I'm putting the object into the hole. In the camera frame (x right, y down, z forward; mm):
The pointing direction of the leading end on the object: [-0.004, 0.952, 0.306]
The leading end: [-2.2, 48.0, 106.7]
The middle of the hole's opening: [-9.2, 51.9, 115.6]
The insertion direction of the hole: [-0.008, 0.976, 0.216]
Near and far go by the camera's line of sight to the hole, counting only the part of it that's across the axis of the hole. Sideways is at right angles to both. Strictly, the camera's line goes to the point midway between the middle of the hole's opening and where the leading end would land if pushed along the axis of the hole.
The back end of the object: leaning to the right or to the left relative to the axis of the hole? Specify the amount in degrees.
0 deg

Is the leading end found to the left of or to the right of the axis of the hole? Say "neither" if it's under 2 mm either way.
right

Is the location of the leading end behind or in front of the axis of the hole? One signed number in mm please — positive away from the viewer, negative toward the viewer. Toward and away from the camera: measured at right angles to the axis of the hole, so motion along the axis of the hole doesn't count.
-8.2

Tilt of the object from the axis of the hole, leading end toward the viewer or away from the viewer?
away
